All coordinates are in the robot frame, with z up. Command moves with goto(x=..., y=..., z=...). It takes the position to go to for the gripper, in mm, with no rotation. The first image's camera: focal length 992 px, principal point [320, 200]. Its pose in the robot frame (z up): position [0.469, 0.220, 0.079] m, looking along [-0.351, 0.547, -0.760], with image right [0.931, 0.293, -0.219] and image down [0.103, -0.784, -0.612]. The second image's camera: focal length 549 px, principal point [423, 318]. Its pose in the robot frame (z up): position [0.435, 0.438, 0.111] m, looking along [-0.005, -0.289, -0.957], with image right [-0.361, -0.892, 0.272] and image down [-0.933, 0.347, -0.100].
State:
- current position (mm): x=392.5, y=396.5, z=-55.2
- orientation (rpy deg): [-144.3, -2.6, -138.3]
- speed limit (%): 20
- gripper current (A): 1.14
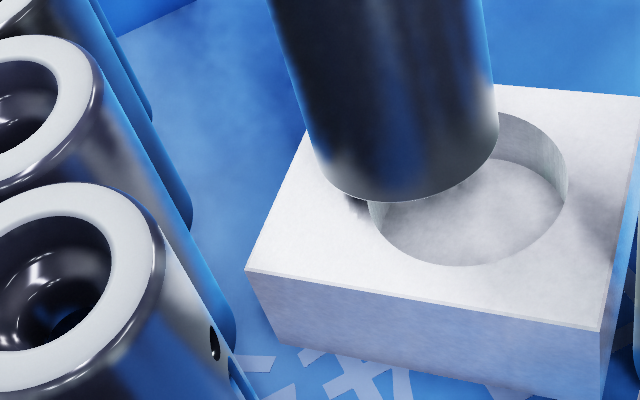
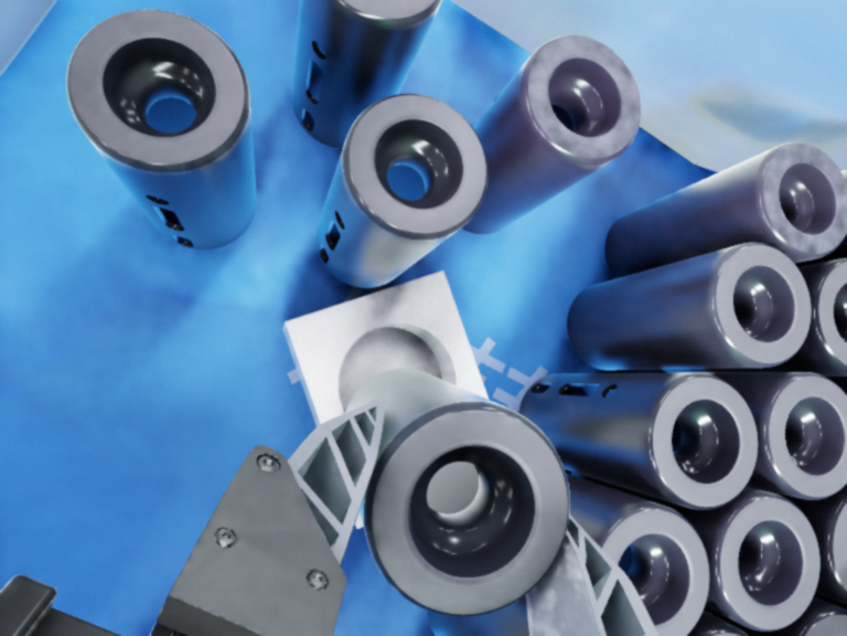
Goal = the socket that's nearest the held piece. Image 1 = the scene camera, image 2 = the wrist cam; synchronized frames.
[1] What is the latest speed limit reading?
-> 20%
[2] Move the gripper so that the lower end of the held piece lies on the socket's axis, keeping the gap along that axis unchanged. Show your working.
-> Now at x=392.5, y=396.5, z=-55.2
Move by x=17.5, y=-7.3, z=0.0
x: 392.5 + 17.5 = 410.0
y: 396.5 - 7.3 = 389.2
z: -55.2 + 0.0 = -55.2
Answer: goto(x=410.0, y=389.2, z=-55.2)
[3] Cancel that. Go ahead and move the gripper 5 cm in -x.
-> goto(x=342.5, y=396.5, z=-55.2)
